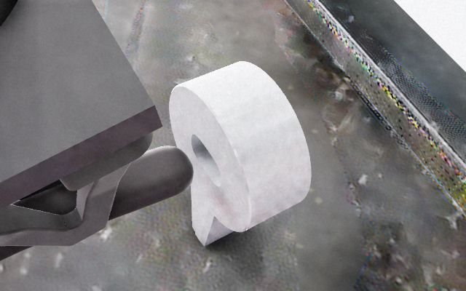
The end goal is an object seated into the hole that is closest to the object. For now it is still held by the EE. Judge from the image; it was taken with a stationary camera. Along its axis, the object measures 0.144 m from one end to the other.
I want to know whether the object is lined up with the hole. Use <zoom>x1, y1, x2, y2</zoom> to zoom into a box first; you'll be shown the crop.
<zoom>10, 20, 270, 280</zoom>
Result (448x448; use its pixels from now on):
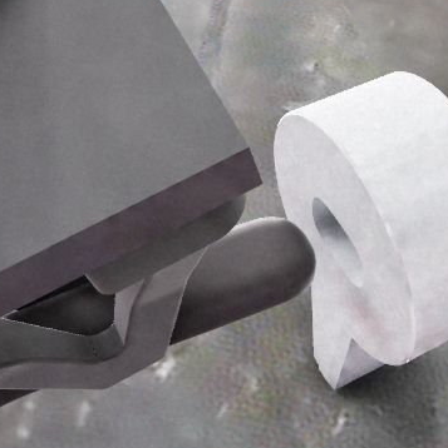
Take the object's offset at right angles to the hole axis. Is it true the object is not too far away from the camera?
No
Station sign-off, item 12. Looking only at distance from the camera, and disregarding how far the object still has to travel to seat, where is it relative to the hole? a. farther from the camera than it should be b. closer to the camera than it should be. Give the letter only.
a
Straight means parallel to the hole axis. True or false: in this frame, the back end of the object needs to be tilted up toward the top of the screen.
False
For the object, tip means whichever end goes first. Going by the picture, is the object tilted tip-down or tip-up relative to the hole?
tip-down
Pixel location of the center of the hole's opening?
(337, 241)
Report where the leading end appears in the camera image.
(308, 246)
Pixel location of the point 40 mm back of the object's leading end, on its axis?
(125, 314)
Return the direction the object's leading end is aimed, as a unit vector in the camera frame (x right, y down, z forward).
[0.86, -0.32, 0.39]
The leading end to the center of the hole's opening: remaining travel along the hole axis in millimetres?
5.4 mm
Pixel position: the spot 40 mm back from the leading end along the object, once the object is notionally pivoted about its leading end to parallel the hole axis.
(130, 325)
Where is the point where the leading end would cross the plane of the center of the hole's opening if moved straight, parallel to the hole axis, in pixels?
(330, 236)
